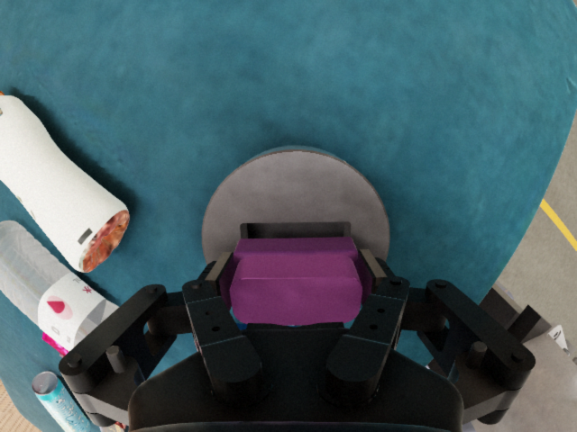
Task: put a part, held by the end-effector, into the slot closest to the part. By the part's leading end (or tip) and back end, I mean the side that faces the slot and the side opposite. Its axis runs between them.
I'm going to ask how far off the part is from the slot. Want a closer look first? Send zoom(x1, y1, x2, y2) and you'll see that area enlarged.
zoom(200, 150, 430, 380)
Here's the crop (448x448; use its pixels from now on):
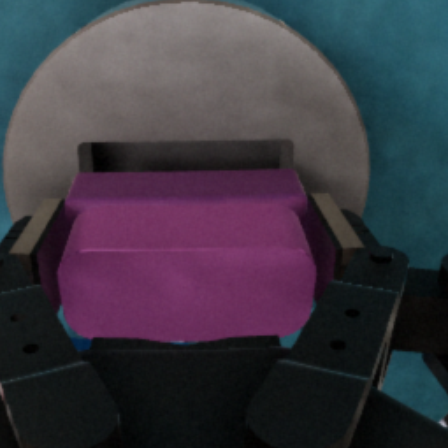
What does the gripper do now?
Swing the part's back end 3 deg to the near side, pivoting on its leading end. Move the part 5.9 mm to the near side. Then slide it straight in.
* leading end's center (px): (186, 219)
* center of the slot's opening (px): (186, 191)
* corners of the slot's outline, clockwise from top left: (76, 142), (294, 139), (288, 234), (85, 237)
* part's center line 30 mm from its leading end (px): (186, 278)
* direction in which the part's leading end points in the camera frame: [0.02, -0.36, 0.93]
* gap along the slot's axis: 7.4 mm
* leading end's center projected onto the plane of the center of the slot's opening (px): (186, 208)
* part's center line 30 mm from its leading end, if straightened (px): (186, 273)
